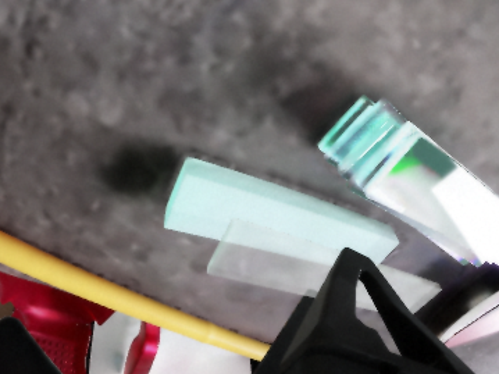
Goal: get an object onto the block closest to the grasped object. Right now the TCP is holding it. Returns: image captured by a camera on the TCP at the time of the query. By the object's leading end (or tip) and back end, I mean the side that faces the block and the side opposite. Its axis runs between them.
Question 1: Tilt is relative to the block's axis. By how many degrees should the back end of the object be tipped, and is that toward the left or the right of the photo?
2°, toward the right.
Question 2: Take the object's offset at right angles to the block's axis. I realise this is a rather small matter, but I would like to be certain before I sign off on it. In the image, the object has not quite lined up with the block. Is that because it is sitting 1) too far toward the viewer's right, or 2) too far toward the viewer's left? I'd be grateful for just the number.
1
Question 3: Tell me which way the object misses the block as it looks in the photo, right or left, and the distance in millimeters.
Right, 13.9 millimeters
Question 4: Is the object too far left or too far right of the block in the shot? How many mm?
Right, 13.9 mm
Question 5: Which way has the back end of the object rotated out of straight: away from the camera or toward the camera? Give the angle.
Toward the camera, 2°
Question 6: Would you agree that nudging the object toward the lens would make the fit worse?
No
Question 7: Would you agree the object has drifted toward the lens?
No
